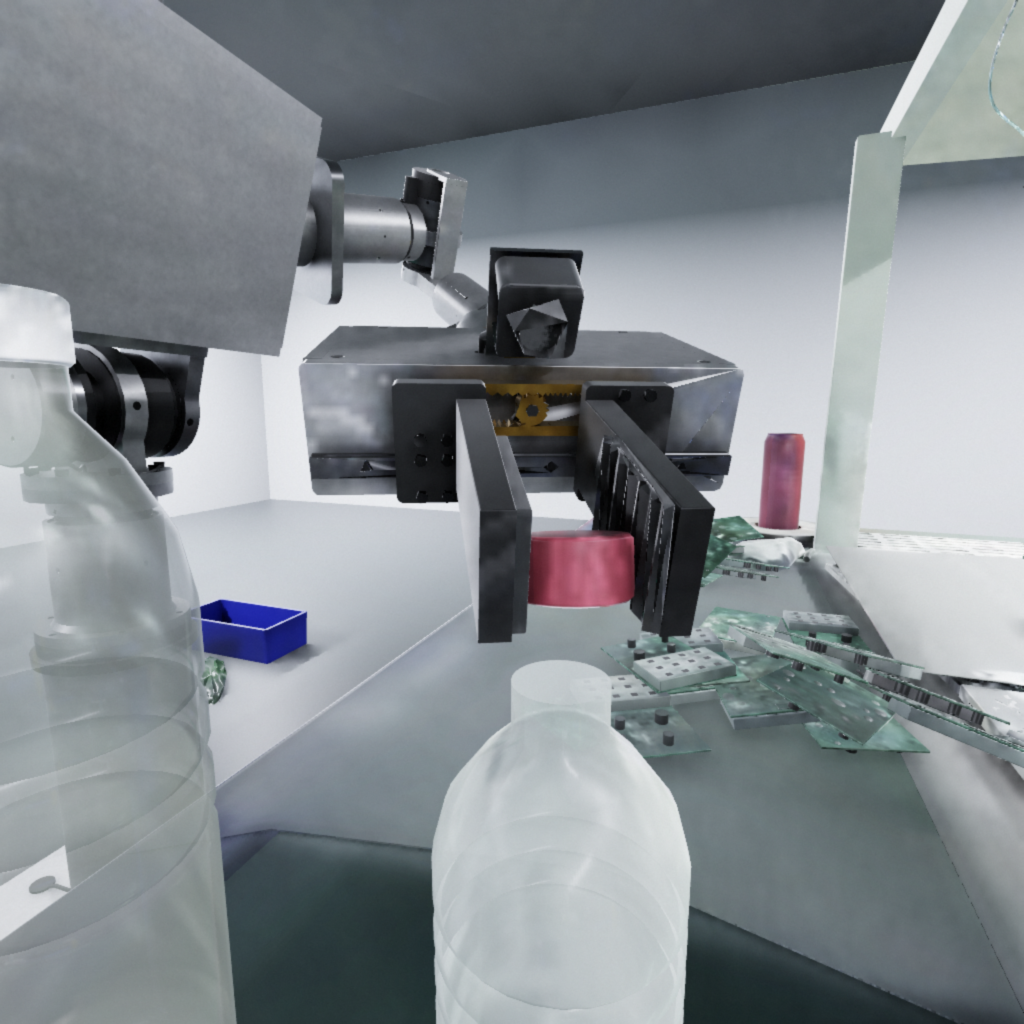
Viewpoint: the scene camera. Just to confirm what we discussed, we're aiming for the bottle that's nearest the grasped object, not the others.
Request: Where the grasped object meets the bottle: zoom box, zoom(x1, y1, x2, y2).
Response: zoom(400, 480, 680, 760)
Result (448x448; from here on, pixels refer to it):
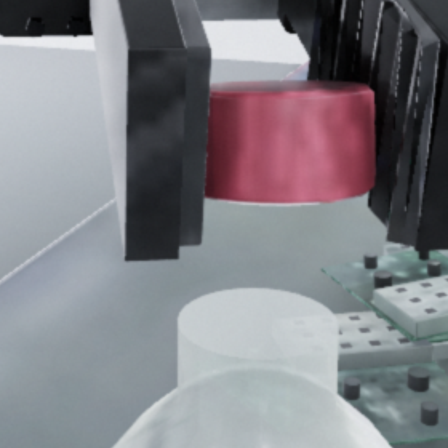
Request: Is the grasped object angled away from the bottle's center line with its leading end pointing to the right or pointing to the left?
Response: Right
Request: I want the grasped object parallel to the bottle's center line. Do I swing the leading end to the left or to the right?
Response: Left
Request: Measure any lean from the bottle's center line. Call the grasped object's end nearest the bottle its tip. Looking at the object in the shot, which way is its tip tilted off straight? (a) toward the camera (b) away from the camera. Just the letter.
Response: a
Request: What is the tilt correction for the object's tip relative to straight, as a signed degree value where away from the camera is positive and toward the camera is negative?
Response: +8°
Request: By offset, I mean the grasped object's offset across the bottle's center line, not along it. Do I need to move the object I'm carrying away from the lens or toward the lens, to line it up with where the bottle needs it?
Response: I need to move it toward the lens.
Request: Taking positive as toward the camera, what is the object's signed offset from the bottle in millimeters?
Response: -1.1 mm
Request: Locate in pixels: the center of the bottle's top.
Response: (257, 320)
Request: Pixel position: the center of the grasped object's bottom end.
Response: (279, 189)
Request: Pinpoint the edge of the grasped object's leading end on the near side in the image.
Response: (280, 207)
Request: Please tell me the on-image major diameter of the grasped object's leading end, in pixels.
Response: 190
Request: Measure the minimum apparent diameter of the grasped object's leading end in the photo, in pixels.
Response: 33
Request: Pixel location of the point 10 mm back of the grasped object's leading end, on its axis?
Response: (278, 115)
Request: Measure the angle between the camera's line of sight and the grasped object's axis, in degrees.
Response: 80
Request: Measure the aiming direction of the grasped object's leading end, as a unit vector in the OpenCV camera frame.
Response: [0.02, 1.00, 0.03]
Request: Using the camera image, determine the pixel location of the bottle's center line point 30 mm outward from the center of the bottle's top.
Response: (261, 106)
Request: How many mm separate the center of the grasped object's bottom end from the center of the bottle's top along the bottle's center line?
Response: 18.4 mm
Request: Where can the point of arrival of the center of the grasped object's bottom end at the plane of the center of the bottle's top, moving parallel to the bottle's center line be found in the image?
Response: (277, 318)
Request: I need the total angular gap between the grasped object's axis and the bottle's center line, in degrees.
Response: 8
